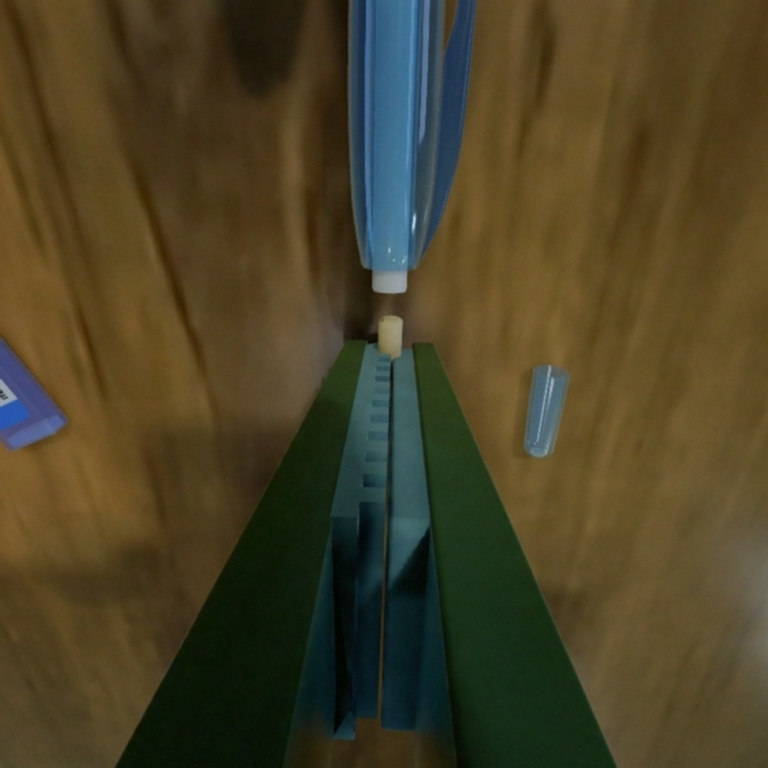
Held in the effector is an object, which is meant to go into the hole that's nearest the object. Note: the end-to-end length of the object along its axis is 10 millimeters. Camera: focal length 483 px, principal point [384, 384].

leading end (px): [390, 318]
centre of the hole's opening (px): [389, 290]
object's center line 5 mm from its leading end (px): [389, 350]
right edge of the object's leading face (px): [402, 319]
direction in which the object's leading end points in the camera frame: [0.03, -0.90, -0.44]
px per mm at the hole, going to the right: 8.0
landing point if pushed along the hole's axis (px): [391, 279]
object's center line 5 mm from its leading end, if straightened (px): [389, 351]
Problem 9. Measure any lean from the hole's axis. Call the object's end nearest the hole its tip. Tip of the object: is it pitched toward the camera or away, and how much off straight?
Toward, 6°
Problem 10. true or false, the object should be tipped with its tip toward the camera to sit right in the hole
false
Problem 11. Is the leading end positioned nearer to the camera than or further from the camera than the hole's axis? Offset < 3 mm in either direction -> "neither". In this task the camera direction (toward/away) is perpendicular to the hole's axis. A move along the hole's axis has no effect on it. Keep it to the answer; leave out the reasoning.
further
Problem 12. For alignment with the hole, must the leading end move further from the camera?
no
